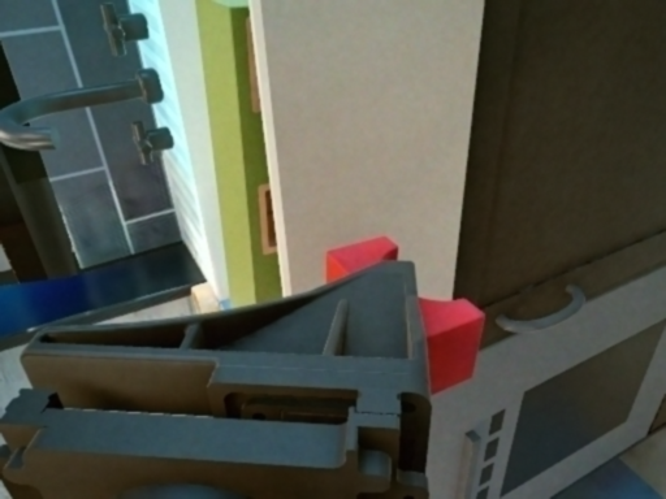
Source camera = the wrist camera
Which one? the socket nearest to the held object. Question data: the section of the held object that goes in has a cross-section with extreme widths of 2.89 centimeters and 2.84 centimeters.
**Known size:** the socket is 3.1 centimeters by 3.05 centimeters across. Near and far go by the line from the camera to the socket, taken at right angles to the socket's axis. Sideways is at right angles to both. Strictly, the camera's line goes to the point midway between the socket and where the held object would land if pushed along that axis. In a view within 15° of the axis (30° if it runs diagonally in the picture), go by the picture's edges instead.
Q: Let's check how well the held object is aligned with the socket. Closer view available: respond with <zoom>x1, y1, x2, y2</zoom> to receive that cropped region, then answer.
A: <zoom>200, 140, 470, 410</zoom>
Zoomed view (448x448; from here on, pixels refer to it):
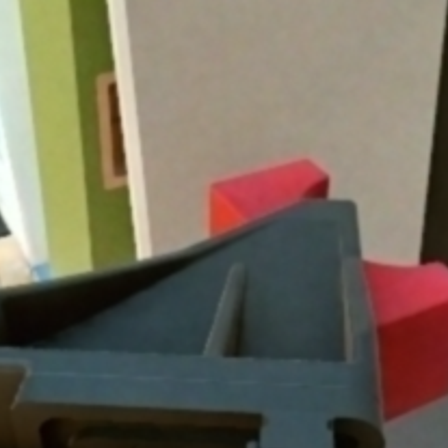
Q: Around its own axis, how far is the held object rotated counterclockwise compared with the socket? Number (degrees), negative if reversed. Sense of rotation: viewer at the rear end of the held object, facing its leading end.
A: -1
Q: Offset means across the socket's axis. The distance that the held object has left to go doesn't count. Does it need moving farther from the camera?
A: No.
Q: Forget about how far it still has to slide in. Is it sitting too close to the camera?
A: No
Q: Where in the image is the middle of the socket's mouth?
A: (159, 121)
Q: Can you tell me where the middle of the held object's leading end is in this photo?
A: (256, 218)
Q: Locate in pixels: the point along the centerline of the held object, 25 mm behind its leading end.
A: (311, 271)
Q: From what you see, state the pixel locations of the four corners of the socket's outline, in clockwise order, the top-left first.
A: (107, 83), (205, 63), (205, 155), (114, 178)
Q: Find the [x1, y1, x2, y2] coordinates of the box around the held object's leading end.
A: [206, 156, 307, 279]
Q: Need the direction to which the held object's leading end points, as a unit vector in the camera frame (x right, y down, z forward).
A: [-0.47, -0.46, 0.75]
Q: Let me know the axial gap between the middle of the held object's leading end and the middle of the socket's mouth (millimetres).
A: 53.9 mm
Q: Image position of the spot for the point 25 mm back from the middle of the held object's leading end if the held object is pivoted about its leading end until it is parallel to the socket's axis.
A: (311, 272)
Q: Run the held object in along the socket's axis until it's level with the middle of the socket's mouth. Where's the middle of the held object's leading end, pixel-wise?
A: (166, 128)
